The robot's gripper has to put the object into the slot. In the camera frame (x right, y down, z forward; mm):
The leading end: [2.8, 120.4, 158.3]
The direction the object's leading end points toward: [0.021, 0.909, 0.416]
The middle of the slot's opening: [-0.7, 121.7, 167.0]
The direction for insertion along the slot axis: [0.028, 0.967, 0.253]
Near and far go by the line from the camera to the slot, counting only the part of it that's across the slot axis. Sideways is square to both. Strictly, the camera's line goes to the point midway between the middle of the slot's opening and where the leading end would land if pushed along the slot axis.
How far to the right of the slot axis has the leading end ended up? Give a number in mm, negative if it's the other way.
3.4
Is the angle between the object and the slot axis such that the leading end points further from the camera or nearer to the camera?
Further
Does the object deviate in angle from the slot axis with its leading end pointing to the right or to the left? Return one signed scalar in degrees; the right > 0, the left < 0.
0
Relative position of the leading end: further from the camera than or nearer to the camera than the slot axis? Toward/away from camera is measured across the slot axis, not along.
Nearer
